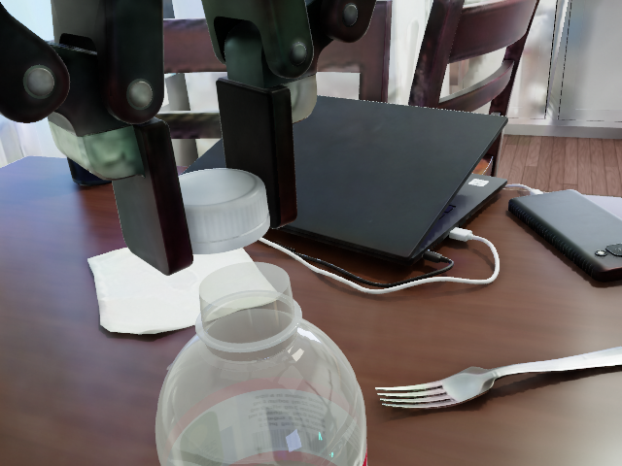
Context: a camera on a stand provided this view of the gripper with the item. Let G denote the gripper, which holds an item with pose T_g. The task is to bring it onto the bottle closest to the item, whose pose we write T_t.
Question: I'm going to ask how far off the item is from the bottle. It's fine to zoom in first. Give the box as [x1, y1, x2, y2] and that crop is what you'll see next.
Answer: [110, 160, 340, 390]
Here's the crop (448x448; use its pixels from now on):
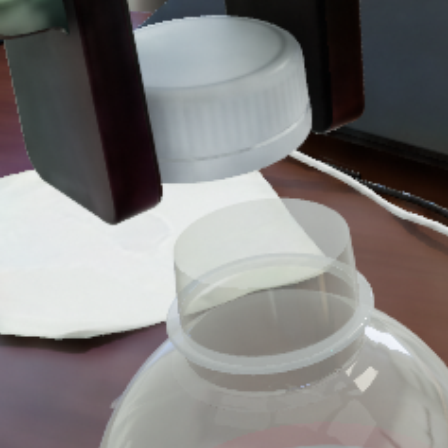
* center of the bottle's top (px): (261,240)
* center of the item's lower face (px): (204,132)
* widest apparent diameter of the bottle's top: 180 px
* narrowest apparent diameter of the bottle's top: 89 px
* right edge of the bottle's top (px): (349,227)
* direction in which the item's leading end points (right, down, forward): [0.05, 0.89, 0.45]
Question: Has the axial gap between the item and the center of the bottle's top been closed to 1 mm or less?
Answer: no
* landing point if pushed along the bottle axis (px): (220,240)
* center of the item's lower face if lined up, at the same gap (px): (247,132)
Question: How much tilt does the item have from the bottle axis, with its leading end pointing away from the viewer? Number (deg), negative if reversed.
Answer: 1
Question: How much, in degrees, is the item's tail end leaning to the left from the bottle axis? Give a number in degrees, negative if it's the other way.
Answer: 0
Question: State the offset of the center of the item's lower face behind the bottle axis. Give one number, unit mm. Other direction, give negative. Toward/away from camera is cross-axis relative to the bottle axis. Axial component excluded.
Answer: 1.7
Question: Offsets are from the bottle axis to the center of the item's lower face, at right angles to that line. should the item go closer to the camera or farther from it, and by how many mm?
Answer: closer to the camera, 1.7 mm
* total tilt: 1°
